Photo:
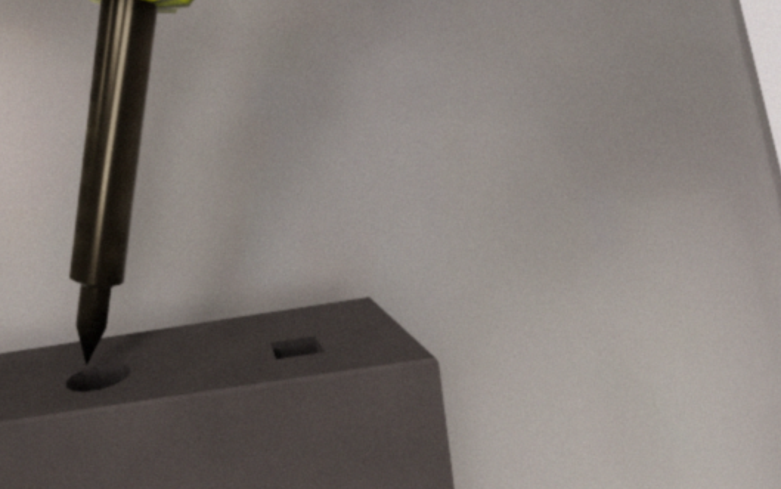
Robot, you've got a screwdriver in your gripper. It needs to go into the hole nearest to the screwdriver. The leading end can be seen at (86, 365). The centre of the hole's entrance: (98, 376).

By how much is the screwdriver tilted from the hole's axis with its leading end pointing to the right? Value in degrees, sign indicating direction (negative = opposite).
-17
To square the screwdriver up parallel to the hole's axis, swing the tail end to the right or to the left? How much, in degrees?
left, 17°
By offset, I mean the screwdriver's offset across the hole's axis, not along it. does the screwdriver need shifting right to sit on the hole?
yes
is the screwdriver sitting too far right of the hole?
no
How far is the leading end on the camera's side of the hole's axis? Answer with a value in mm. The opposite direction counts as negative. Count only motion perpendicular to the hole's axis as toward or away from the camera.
-5.2
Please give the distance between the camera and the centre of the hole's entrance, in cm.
9.8 cm
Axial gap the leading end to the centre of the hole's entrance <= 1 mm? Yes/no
yes
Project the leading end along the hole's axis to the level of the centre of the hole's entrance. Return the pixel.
(87, 368)
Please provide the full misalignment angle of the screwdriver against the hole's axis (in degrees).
17°
